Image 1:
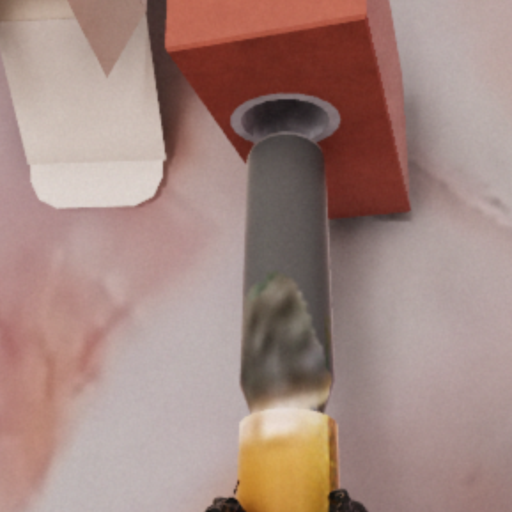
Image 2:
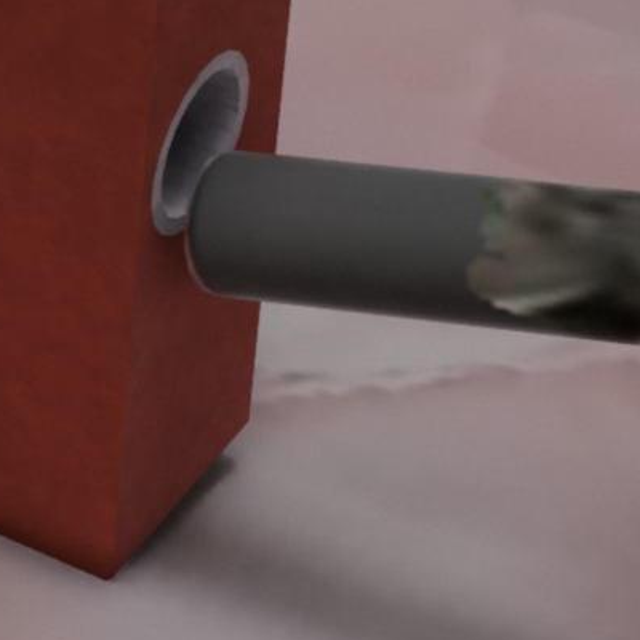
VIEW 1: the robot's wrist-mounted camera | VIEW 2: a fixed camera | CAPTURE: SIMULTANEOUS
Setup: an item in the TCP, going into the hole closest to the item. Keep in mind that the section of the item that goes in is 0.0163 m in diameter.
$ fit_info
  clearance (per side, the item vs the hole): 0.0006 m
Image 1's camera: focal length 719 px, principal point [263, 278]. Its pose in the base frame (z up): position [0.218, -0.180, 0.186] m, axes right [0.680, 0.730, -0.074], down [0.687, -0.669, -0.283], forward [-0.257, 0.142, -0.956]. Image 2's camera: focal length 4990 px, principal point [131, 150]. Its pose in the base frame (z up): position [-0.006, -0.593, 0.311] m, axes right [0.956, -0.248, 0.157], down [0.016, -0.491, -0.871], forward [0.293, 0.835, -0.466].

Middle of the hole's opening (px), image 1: [285, 122]
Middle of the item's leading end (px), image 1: [285, 157]
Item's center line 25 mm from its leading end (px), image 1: [286, 256]
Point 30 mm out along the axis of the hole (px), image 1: [286, 265]
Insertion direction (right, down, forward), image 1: [0.00, -0.96, 0.28]
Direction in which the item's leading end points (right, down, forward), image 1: [0.02, -0.84, 0.54]
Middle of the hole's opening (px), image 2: [200, 143]
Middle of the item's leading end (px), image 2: [216, 222]
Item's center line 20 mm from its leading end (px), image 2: [379, 240]
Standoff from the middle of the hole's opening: 3.7 mm
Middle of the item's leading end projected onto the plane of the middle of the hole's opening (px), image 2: [187, 210]
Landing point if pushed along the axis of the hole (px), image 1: [285, 141]
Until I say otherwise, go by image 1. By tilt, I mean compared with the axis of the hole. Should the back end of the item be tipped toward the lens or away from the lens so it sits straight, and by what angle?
Away from the lens, 16°
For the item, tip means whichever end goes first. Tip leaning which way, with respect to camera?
Away from the camera.
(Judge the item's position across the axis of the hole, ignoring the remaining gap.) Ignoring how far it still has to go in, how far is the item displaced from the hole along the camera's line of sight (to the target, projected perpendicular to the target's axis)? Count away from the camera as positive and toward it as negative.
+8.4 mm
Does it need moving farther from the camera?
No.
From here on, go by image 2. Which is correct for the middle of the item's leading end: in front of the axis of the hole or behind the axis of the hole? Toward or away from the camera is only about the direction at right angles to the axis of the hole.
Behind
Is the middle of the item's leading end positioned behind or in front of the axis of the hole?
Behind
